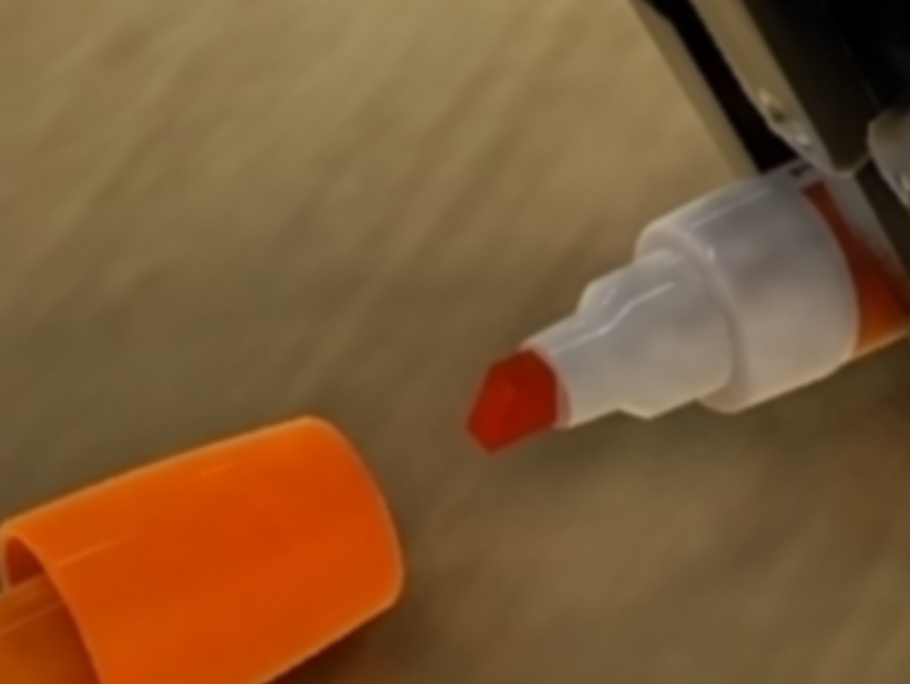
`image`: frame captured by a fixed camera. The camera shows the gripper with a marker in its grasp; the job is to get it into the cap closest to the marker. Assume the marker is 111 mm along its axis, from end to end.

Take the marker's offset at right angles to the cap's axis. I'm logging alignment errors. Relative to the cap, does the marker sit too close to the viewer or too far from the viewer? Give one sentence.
It sits too close to the viewer.
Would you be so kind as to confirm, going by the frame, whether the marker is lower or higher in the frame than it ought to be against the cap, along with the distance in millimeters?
Higher, 1.9 mm
